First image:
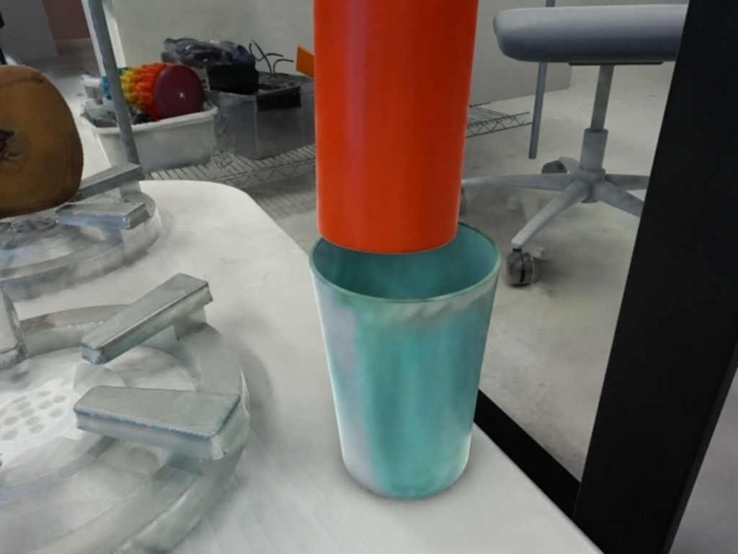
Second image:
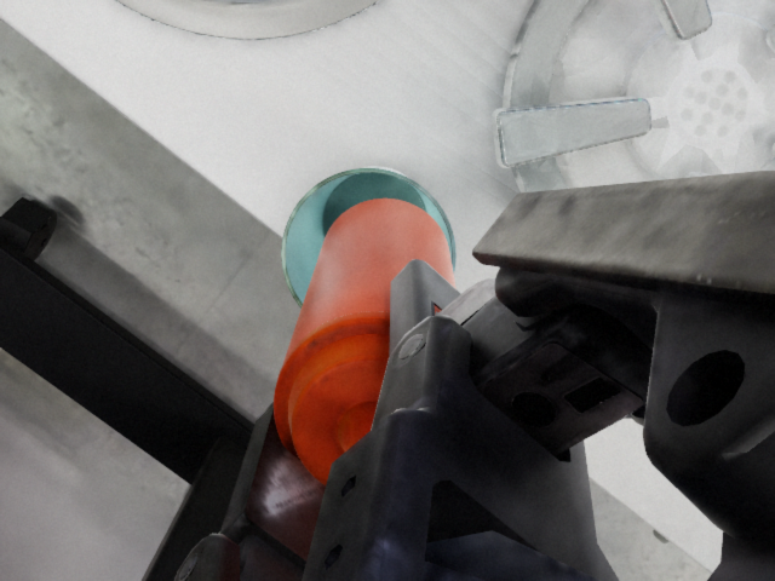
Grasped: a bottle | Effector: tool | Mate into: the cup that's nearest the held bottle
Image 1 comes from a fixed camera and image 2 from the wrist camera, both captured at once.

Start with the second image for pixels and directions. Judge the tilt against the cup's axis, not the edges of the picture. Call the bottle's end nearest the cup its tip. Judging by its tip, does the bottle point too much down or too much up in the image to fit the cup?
up

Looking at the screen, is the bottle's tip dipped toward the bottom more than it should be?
No

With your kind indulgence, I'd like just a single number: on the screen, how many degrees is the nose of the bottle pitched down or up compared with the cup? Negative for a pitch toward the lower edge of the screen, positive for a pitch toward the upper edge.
+7°

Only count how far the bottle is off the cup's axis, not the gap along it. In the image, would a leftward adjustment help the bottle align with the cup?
Yes

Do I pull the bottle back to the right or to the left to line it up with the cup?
left
